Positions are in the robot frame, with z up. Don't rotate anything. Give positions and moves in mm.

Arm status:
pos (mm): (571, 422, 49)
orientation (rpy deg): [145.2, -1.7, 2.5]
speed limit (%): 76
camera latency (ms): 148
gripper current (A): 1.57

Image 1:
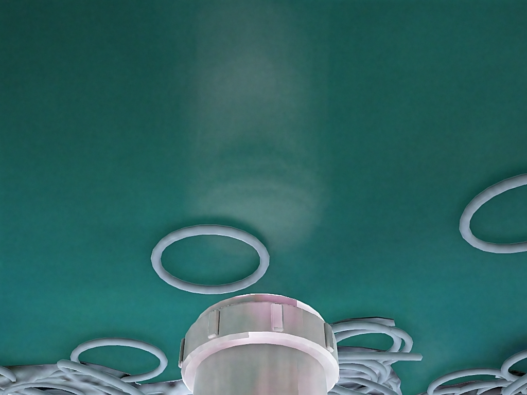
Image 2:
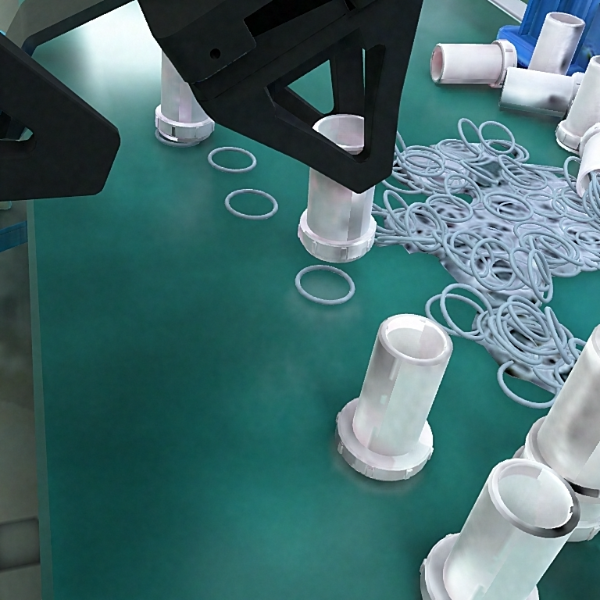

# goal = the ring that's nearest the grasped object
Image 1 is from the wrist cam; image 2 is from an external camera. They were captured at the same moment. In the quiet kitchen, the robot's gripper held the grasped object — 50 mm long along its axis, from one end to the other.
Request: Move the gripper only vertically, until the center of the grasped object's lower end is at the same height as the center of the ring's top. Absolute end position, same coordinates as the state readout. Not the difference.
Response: (571, 422, 37)
